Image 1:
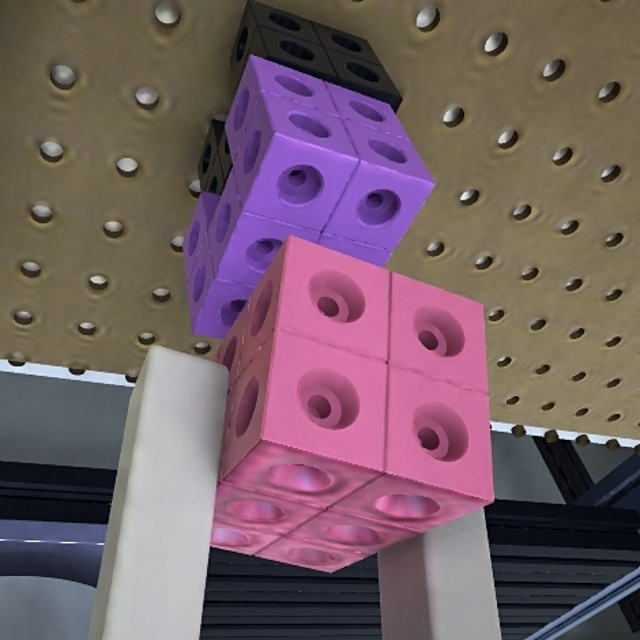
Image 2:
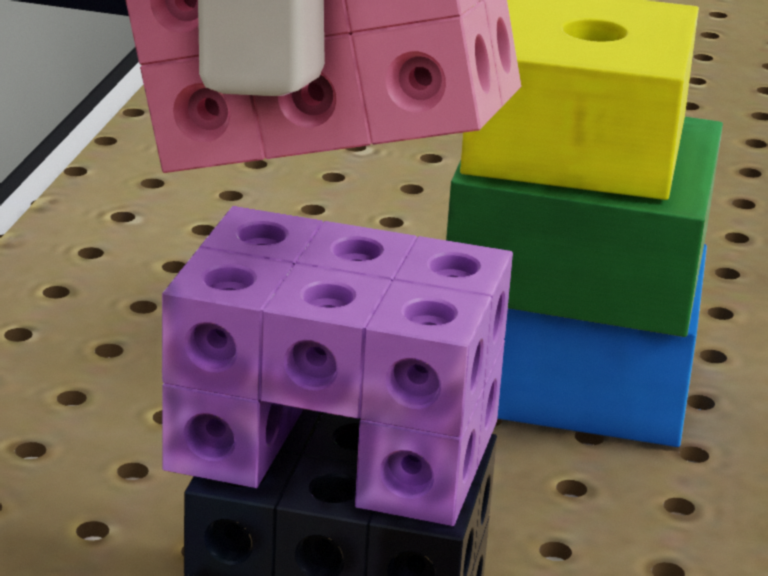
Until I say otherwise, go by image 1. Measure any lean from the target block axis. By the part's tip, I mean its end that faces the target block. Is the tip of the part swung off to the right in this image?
Yes.
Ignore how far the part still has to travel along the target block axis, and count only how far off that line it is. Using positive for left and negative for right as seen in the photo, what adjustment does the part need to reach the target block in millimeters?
-1.7 mm
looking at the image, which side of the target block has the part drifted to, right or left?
left
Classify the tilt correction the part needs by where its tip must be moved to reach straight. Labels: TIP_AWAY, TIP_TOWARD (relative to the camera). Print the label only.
TIP_AWAY
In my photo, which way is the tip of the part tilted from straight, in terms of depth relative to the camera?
Toward the camera
